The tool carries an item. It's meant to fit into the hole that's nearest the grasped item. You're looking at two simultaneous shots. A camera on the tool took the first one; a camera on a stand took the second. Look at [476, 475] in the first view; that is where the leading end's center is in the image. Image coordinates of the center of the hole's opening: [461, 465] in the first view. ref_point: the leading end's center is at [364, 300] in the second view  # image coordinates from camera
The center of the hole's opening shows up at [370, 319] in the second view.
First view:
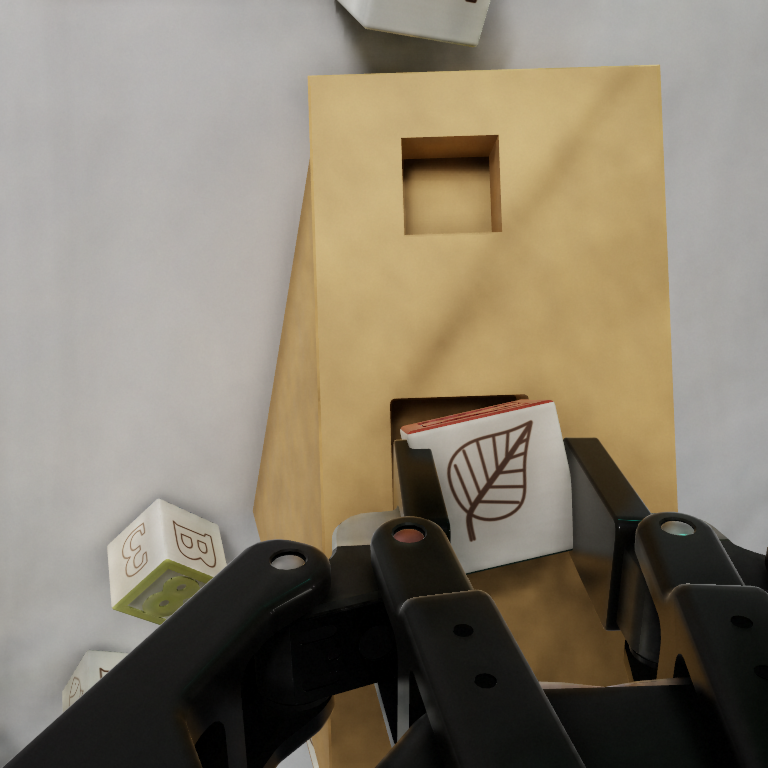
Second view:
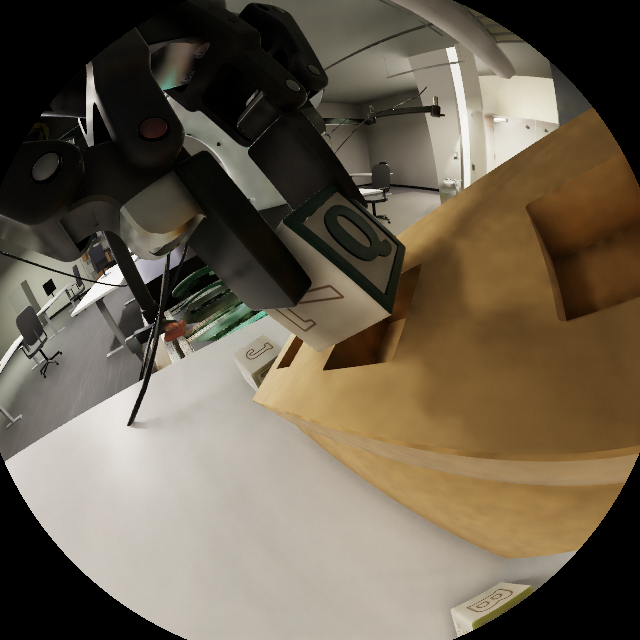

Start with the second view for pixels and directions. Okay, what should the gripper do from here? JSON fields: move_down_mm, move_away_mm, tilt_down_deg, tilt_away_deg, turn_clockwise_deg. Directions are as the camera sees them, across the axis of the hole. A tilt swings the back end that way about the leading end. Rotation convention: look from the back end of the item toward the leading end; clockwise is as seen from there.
{"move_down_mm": 3.4, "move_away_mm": -0.1, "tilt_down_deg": 1, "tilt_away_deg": -1, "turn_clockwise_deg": 11}
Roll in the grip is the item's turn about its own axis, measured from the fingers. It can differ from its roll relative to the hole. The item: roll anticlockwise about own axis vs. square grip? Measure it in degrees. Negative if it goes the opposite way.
11
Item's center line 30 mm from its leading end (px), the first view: [497, 490]
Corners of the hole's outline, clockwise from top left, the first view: [389, 398], [528, 394], [533, 533], [393, 538]
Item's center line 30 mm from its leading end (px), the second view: [284, 233]
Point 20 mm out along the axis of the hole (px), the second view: [319, 278]
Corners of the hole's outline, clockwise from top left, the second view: [358, 297], [422, 261], [391, 361], [321, 371]
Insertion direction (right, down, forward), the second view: [0.78, 0.58, 0.24]
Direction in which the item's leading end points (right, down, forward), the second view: [0.77, 0.60, 0.23]
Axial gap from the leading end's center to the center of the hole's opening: 5 mm
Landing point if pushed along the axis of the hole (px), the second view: [377, 311]
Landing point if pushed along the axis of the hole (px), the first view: [473, 473]
